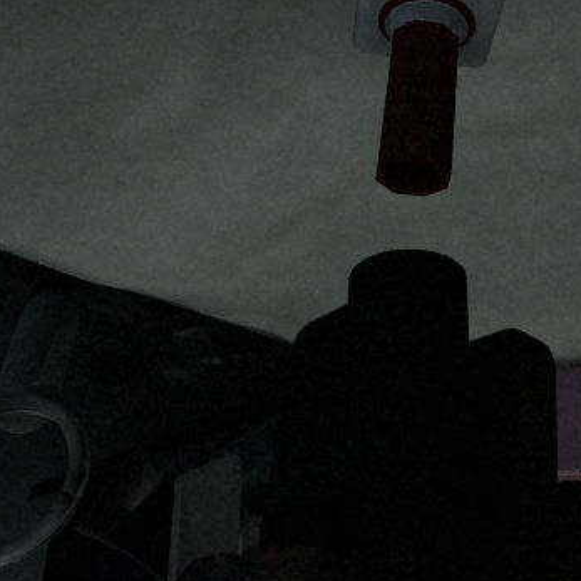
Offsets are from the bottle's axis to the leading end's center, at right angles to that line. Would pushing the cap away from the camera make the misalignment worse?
No

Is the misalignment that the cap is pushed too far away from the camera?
No

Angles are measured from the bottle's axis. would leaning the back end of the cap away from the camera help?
yes

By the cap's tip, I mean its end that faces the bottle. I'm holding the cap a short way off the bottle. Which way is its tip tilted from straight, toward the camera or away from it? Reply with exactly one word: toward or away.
away

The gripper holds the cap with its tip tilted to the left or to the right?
The tip is tilted to the left.

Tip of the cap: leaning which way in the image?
Left
